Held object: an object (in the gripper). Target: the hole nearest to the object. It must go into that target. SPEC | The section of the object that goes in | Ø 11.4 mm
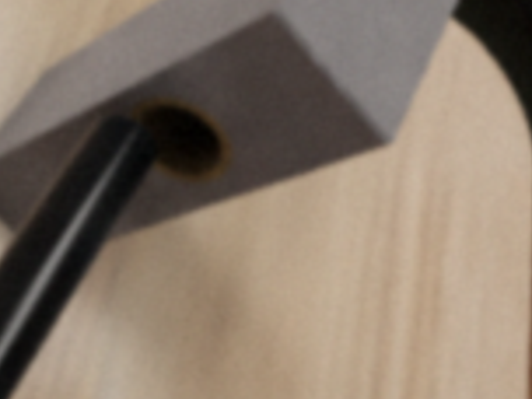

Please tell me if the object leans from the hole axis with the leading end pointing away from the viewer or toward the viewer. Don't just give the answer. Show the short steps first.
If it were straight, the object would be seen about 50° from end-on
It's seen about 46° from end-on
Its back end leans 50 - 46 = 4° toward the viewer, so its leading end points away from the viewer
Answer: away
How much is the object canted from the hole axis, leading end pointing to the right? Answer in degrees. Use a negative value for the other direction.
-1
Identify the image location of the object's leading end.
(125, 139)
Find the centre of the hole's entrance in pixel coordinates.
(178, 140)
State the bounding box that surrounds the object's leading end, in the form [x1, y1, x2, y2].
[92, 110, 159, 167]
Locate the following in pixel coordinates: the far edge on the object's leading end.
(112, 160)
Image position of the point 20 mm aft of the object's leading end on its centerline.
(70, 223)
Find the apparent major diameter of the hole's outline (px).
92
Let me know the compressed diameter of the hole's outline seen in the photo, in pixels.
61
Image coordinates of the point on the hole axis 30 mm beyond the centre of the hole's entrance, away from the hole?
(93, 273)
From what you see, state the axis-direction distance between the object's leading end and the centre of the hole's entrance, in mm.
5.5
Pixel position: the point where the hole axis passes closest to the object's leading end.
(163, 163)
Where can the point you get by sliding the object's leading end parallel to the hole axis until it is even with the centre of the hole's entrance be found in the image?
(140, 117)
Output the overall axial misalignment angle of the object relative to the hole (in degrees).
3
